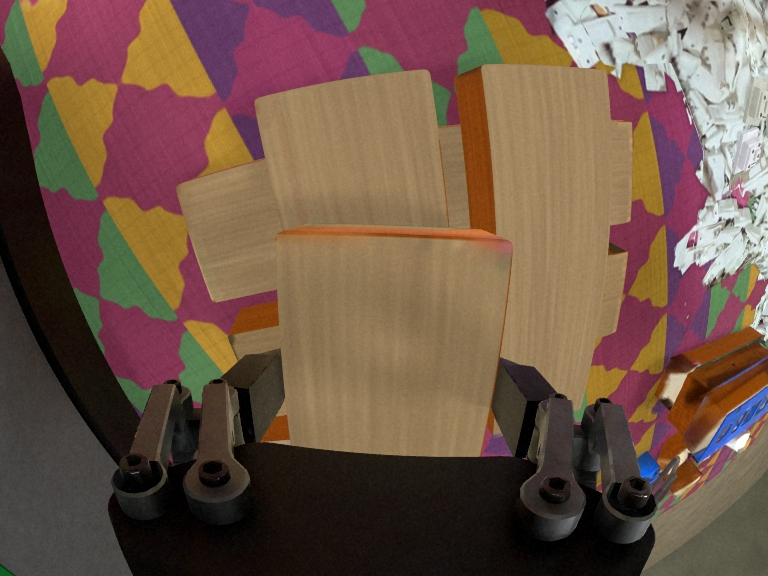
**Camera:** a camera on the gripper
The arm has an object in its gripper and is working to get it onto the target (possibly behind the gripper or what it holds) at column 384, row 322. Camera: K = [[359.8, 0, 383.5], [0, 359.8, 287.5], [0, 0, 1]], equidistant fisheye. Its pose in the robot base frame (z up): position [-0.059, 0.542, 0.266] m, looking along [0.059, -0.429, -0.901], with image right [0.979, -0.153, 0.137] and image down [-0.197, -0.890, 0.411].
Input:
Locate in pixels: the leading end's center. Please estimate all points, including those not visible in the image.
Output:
[390, 347]
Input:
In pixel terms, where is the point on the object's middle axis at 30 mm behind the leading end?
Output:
[389, 378]
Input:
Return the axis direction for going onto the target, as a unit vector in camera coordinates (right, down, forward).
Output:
[-0.14, -0.41, 0.90]
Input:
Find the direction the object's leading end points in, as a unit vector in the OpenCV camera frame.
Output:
[0.04, -0.24, 0.97]
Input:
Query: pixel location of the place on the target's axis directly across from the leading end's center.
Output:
[391, 348]
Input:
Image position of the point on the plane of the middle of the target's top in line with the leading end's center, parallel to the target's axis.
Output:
[383, 321]
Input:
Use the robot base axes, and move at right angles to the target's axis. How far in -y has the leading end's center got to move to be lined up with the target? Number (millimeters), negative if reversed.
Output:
1
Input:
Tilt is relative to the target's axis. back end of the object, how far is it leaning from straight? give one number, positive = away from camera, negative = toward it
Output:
-12°
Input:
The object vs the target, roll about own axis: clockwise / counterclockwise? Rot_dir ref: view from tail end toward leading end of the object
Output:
Clockwise
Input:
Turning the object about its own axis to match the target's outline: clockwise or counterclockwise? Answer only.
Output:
Counterclockwise
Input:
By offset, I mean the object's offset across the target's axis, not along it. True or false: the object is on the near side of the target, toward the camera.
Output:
True
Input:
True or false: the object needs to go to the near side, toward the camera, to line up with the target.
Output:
False
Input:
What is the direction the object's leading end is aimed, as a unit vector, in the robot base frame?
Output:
[0.14, -0.20, -0.97]
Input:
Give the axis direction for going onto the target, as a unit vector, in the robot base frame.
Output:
[0.00, 0.00, -1.00]
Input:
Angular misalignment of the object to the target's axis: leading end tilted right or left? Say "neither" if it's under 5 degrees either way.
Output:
Right
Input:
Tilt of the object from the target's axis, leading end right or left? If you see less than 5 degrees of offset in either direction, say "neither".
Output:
Right
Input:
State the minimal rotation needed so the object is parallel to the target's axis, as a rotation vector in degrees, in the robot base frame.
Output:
[12, 8, 0]
